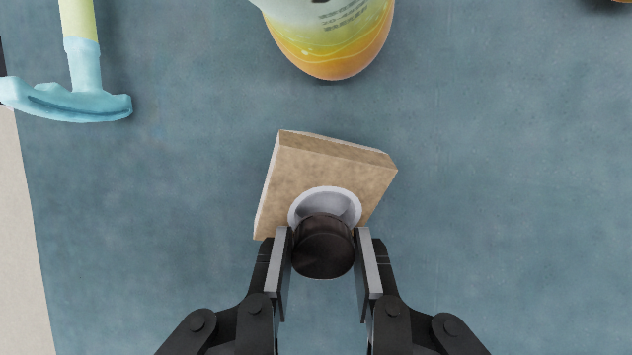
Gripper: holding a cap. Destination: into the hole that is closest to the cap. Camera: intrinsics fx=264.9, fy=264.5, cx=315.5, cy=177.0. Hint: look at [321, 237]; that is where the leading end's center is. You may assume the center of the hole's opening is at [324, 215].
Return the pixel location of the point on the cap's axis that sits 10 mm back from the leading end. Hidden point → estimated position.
[322, 249]
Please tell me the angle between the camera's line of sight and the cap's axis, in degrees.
36
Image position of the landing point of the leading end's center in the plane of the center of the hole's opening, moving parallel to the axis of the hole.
[320, 229]
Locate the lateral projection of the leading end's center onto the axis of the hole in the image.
[326, 222]
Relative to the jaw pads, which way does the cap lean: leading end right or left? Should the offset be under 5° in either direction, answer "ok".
ok
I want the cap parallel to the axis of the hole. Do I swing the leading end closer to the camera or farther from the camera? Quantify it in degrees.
15° closer
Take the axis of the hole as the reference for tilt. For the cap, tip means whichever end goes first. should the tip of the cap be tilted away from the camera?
no
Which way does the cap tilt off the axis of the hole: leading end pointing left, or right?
right
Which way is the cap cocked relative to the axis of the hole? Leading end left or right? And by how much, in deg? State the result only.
5° right
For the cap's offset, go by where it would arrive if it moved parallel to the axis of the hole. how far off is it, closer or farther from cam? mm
farther, 10.3 mm
